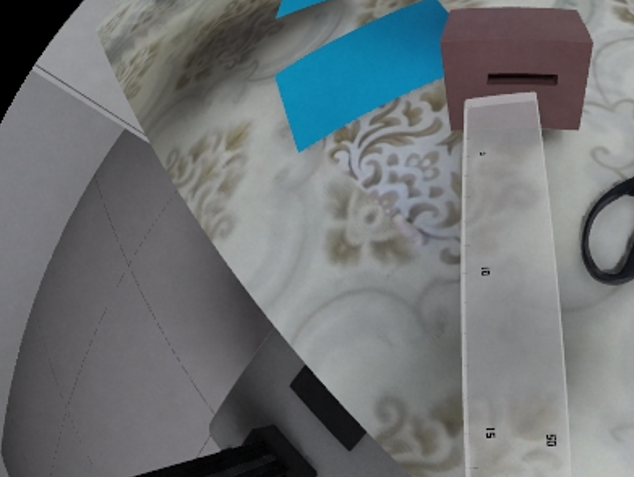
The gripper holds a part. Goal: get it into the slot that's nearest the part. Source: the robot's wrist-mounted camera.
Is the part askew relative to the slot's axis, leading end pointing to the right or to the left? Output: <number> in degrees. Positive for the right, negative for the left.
-1

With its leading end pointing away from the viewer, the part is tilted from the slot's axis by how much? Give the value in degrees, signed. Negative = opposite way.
-8

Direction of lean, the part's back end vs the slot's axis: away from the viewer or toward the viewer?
Away

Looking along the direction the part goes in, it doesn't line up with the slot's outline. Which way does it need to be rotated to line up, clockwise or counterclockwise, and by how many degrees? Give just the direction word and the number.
clockwise 7

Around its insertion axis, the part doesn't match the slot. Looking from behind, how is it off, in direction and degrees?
Counter-clockwise by 7°

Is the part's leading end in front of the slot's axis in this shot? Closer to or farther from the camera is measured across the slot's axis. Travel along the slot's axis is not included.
No

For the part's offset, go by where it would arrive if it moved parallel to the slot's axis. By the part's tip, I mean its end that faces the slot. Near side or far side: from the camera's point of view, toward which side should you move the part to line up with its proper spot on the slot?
Near side
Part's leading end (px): [500, 99]
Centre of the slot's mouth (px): [522, 79]
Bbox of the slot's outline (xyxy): [486, 73, 558, 85]
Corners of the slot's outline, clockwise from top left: [486, 73], [558, 74], [556, 85], [487, 85]
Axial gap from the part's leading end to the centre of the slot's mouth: 12 mm
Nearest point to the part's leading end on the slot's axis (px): [523, 91]
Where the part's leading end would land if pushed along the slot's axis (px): [500, 86]
